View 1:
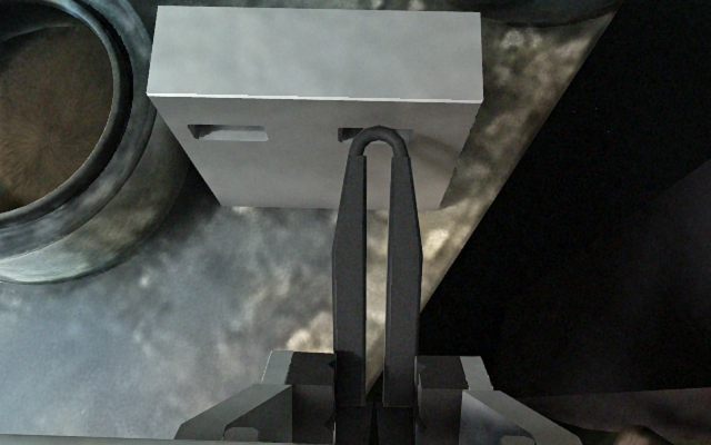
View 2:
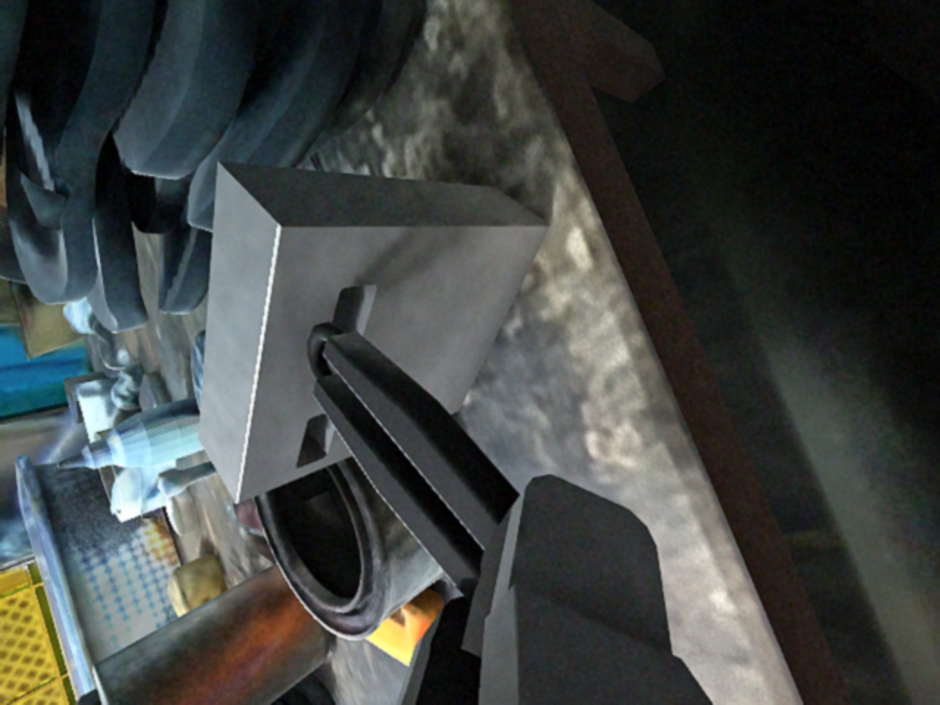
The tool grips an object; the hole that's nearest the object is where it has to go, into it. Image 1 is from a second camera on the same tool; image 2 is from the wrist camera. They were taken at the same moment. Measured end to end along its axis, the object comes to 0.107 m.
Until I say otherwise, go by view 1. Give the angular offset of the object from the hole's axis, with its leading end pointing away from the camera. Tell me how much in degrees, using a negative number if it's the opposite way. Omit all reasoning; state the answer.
0

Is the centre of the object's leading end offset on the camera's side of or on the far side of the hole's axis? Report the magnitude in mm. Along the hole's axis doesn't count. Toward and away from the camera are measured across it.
camera's side, 11.4 mm

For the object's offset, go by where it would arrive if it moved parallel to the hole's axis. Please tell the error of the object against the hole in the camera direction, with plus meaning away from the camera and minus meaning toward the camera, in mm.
-11.4 mm

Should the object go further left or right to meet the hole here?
left

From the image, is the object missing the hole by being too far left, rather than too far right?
No

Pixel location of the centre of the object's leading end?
[379, 125]

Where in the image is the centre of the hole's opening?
[375, 136]

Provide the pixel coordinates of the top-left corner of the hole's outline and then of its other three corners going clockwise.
[337, 127], [415, 129], [412, 144], [338, 143]

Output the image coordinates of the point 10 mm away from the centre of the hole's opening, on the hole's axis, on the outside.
[375, 169]

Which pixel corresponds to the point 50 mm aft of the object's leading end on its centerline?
[375, 318]

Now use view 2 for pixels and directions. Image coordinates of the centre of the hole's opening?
[349, 323]

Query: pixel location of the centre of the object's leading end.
[311, 335]

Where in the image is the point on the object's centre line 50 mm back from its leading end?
[460, 509]

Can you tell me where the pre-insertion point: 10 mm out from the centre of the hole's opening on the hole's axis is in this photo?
[373, 349]

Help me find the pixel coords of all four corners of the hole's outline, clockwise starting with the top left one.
[340, 288], [378, 283], [357, 353], [321, 361]

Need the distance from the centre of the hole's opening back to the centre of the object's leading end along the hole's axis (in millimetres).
2.2 mm

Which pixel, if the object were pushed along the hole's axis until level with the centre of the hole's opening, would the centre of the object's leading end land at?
[306, 329]

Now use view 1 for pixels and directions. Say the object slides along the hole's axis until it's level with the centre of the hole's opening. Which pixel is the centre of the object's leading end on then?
[379, 118]

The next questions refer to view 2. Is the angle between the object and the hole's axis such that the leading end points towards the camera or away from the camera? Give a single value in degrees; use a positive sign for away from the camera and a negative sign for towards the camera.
0
